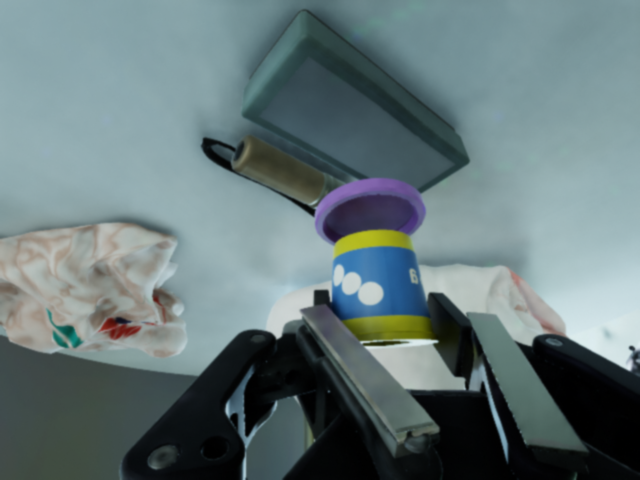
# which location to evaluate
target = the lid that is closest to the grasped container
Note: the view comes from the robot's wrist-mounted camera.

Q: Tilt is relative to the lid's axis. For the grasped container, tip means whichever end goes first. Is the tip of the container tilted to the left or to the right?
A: The tip is tilted to the right.
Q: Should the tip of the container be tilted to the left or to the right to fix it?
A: The tip should be tilted to the left.
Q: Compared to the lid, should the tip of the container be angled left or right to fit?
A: Left.
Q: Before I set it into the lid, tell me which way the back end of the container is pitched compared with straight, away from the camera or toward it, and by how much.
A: Away from the camera by 9.9°
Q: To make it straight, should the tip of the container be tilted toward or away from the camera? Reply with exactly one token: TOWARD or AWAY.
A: AWAY
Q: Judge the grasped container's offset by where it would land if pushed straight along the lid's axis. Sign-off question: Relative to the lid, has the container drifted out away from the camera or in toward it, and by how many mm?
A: Out away from the camera, 10.8 mm
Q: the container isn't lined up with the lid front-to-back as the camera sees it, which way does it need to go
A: forward, toward the camera
